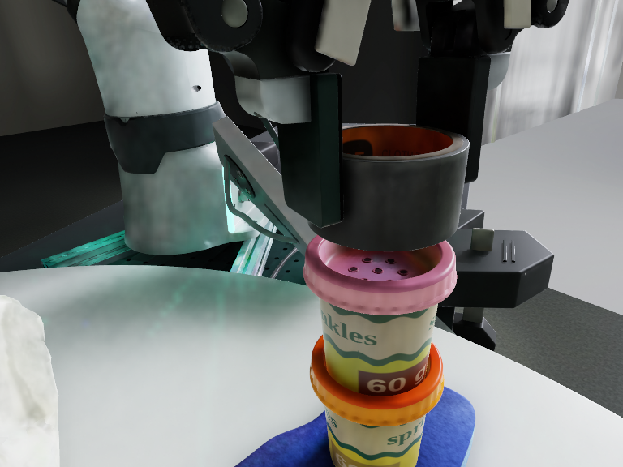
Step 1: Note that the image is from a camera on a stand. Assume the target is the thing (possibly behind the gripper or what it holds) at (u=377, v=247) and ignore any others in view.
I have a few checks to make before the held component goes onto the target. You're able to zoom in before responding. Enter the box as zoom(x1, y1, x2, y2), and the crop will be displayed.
zoom(290, 110, 550, 370)
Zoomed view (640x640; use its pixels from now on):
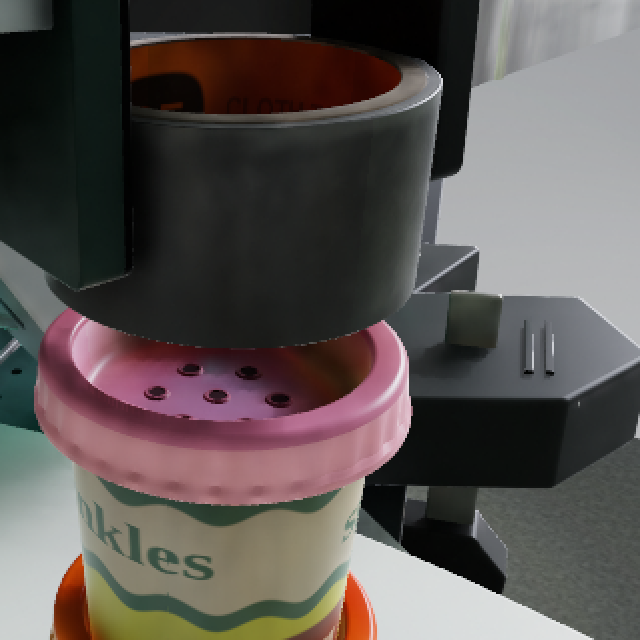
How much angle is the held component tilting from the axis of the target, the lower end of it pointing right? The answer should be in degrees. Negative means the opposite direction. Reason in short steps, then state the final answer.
Lower end at (224, 267)
20 mm back along its center line: (229, 115)
If it were straight, that would be at (225, 114)
The difference has a component of 3.9 px right
At about 8.38 px/mm, that's 3.9 / 8.38 = 0.5 mm
Its top leans asin(0.5 / 20) = 1° that way, so its lower end points left
Answer: -1
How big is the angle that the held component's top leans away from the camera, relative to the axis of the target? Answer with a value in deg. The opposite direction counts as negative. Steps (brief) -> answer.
If it were straight, the held component would be seen about 67° from end-on
It's seen about 66° from end-on
Its top leans 67 - 66 = 1° closer to the camera, so its lower end points farther from the camera
Answer: -1
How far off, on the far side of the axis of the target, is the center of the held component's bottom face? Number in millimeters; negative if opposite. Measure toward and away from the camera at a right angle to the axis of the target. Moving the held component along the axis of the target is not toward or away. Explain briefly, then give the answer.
Lower end at (224, 267), target at (216, 338)
Gap along the axis ≈ 12.0 mm
Pushed straight on, it lands at (223, 350)
Its miss has a component of 12.0 px closer to the camera
Scale that way ≈ 3.39 px/mm
Offset = 12.0 / 3.39 = 3.5 mm
Answer: -3.5
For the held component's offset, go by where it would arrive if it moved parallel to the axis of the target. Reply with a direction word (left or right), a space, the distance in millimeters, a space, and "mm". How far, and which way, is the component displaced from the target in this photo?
right 0.9 mm
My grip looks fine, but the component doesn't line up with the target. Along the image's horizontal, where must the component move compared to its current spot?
To the left of it.
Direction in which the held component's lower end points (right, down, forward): [0.04, 0.90, 0.44]
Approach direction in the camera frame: [0.06, 0.91, 0.42]
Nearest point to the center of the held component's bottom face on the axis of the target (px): (217, 256)
